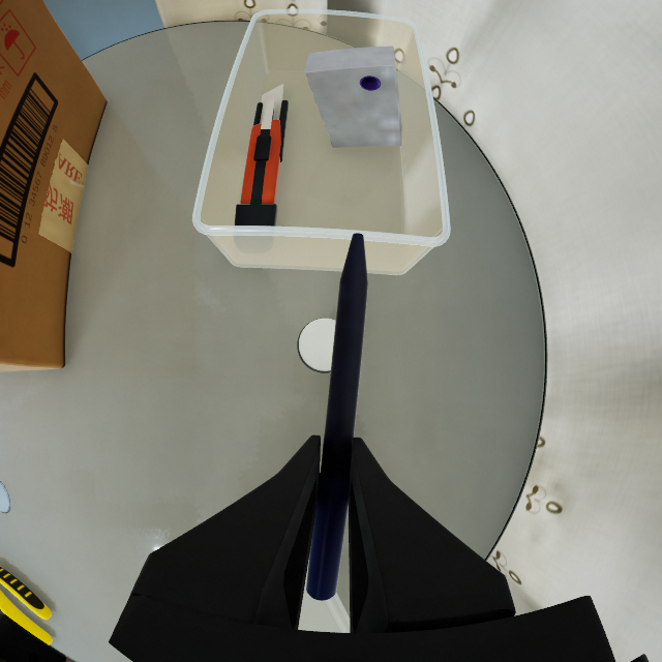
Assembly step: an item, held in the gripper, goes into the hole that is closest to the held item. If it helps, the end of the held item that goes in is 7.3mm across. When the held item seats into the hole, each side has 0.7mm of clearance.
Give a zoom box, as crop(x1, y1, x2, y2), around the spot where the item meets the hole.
crop(120, 60, 460, 400)
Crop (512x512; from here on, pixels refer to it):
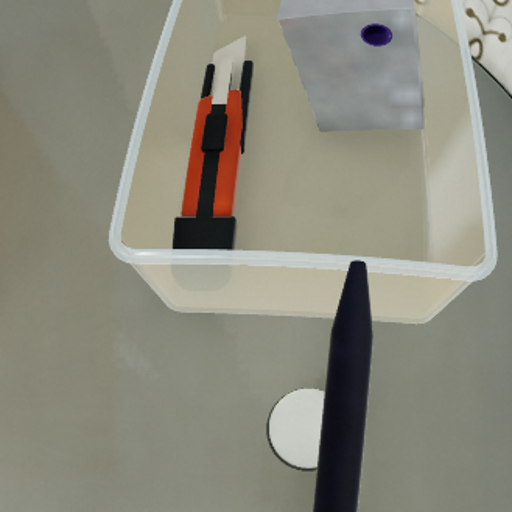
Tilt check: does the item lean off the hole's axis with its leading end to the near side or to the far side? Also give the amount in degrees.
near side, 1 degree
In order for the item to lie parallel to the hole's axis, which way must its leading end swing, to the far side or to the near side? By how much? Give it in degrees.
far side, 1 degree
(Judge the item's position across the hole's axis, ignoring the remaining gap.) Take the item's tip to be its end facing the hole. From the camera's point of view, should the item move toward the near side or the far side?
Toward the far side.
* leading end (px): (358, 259)
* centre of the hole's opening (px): (376, 35)
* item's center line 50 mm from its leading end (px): (339, 471)
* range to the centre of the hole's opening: 18.2 cm
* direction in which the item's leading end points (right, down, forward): [0.10, -0.99, 0.12]
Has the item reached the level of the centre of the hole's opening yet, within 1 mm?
no
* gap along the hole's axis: 87.4 mm
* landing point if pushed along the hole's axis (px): (376, 26)
